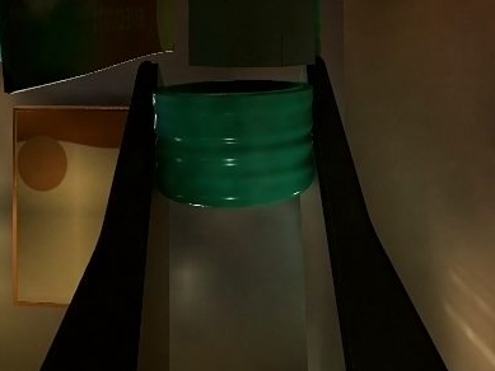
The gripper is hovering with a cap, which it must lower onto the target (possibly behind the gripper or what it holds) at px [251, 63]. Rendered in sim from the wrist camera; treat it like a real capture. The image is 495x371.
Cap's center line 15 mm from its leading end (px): (235, 179)
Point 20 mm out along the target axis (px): (251, 192)
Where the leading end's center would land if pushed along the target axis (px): (232, 61)
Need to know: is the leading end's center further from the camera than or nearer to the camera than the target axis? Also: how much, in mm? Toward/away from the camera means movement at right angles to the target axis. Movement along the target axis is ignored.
Can't tell exactly from this view: probably between 2 mm nearer and 11 mm further. I'd look again from closer, or from another side.
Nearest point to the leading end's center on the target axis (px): (251, 88)
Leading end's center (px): (232, 86)
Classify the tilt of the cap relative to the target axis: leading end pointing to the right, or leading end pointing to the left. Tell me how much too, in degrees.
Left, 1°
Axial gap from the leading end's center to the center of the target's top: 4 mm
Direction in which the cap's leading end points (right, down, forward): [-0.03, -1.00, 0.02]
